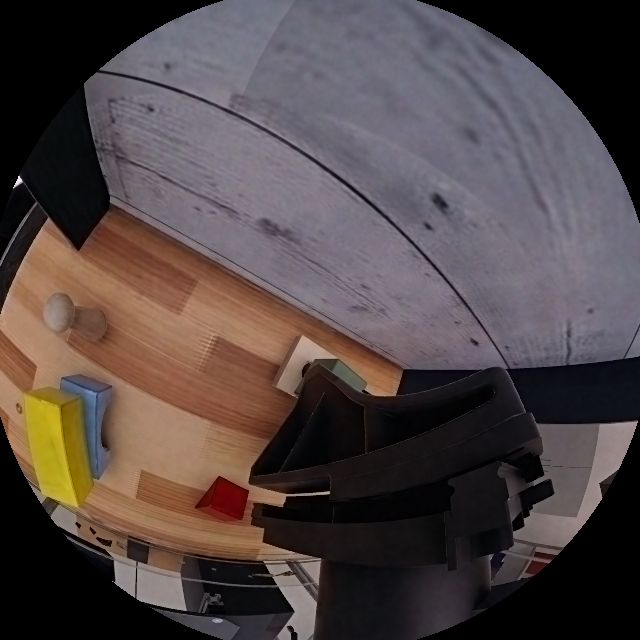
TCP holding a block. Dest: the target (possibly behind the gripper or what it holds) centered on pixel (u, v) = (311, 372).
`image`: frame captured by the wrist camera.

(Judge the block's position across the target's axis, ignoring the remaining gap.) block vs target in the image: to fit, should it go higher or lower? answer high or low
high
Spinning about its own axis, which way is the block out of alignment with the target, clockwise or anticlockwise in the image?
It's out clockwise.
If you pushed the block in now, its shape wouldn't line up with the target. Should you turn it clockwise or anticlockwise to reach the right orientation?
Turn it anticlockwise.
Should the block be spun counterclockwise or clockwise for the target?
Counterclockwise
